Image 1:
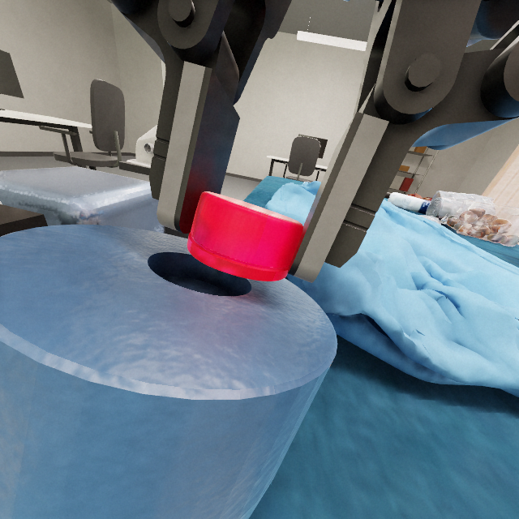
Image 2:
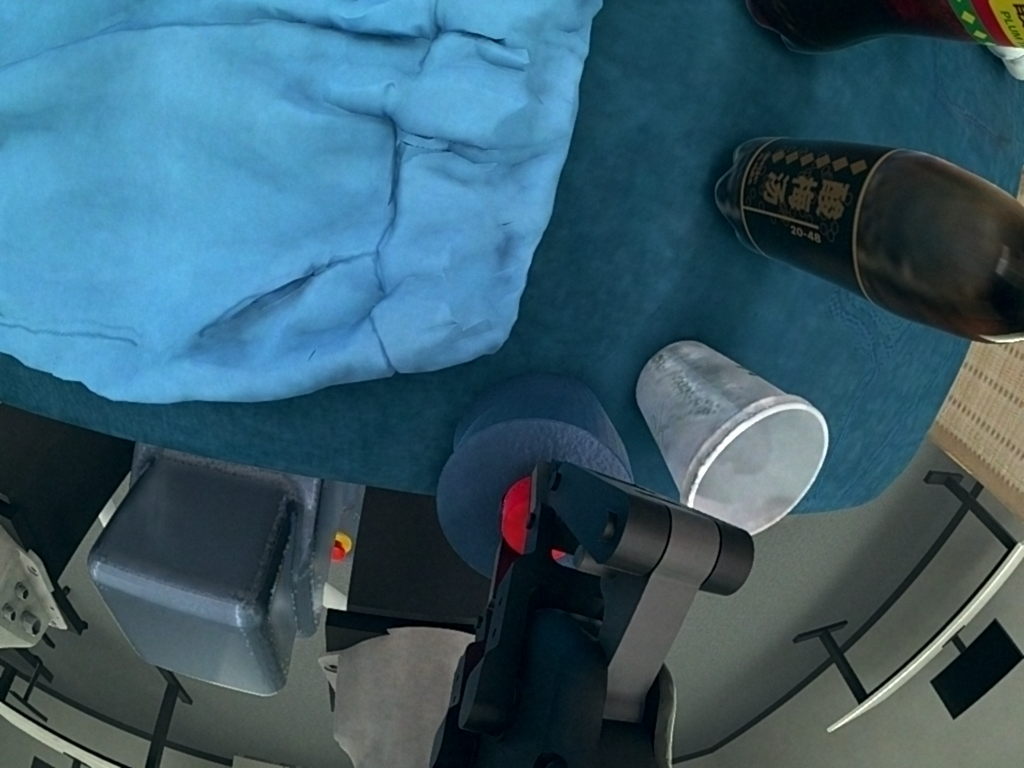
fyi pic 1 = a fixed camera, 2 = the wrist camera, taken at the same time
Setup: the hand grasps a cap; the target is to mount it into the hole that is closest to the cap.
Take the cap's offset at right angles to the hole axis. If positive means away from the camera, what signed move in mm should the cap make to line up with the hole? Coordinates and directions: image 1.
+2 mm
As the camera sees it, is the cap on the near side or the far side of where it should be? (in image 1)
the near side
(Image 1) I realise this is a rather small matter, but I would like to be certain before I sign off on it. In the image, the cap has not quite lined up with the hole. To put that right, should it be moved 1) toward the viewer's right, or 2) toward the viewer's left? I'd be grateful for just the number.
2
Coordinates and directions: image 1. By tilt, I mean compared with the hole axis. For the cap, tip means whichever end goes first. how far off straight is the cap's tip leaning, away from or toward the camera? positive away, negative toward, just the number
+5°
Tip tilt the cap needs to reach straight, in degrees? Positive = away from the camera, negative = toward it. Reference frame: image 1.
-5°
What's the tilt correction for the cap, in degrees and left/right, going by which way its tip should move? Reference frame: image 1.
2° left
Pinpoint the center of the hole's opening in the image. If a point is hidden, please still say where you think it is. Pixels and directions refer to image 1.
[203, 271]
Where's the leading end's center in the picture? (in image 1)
[238, 257]
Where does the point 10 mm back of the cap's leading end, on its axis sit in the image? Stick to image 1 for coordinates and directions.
[248, 227]
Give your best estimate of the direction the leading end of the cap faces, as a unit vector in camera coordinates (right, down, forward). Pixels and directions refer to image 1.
[-0.32, 0.90, 0.28]
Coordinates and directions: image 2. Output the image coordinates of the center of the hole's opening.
[535, 514]
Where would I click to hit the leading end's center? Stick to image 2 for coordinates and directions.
[541, 508]
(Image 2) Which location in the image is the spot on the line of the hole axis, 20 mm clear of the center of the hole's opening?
[530, 541]
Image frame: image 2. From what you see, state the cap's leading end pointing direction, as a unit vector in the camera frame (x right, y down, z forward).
[0.05, -0.30, 0.95]
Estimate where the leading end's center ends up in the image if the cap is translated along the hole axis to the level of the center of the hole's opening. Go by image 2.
[543, 497]
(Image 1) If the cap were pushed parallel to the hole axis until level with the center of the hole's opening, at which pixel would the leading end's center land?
[230, 281]
